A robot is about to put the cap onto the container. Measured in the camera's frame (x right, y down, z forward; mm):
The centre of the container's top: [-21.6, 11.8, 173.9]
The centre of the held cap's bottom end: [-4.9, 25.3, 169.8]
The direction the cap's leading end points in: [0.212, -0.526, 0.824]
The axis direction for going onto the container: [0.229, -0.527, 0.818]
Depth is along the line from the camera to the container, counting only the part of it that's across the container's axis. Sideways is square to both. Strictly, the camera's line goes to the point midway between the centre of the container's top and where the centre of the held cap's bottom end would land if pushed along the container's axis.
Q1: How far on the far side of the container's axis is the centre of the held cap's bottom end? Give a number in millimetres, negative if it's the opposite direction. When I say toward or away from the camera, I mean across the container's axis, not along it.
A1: 2
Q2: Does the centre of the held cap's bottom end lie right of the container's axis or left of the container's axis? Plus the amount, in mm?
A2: 21 mm right
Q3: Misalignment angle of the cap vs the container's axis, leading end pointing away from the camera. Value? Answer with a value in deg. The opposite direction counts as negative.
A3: 0.6
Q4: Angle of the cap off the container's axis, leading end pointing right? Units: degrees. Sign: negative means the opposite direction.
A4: -0.9
